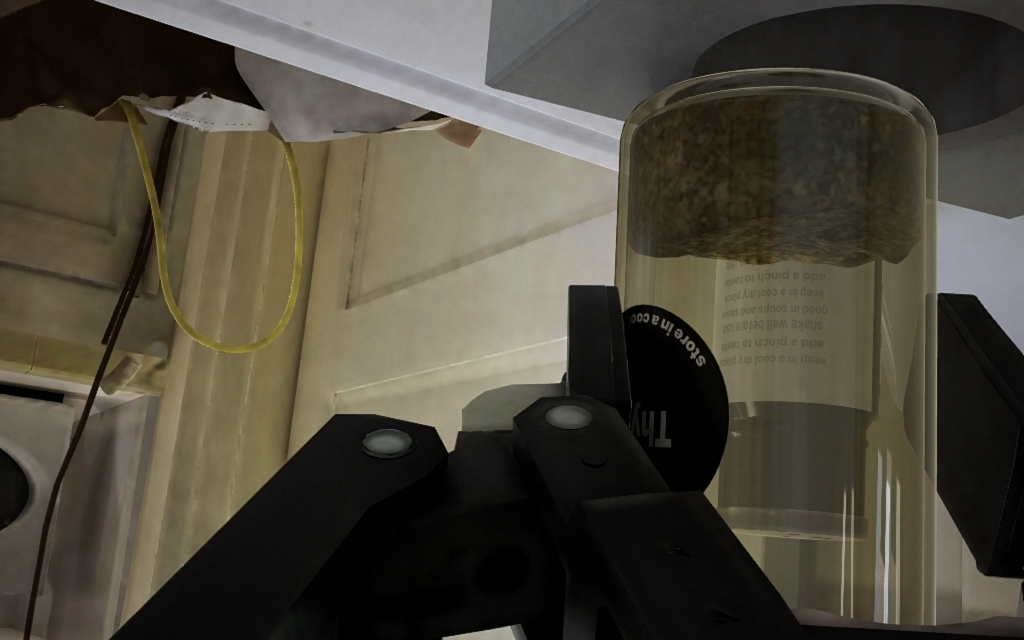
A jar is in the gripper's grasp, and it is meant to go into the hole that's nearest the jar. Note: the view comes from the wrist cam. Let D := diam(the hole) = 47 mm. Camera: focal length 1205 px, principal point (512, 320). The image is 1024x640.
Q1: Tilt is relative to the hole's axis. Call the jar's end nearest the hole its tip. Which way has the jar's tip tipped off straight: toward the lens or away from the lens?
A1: Toward the lens, by 4°.
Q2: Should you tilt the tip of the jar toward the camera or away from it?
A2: away
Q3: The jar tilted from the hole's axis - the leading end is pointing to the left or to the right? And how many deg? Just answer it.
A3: 1° left
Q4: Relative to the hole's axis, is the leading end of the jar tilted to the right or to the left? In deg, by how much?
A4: 1° left
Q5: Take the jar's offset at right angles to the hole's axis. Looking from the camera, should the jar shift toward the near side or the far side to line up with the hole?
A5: Near side
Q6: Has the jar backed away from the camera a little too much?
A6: Yes
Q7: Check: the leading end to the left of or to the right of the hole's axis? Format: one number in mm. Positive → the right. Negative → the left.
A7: -12
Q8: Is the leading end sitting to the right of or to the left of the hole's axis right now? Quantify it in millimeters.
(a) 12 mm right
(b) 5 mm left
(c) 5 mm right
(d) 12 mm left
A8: d
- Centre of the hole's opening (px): (863, 82)
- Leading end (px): (775, 109)
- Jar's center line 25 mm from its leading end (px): (771, 284)
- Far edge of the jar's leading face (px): (778, 148)
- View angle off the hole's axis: 67°
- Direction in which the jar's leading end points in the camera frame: [0.05, -0.99, 0.13]
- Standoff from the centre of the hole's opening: 3 mm
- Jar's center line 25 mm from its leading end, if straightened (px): (768, 281)
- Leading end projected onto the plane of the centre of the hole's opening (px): (776, 90)
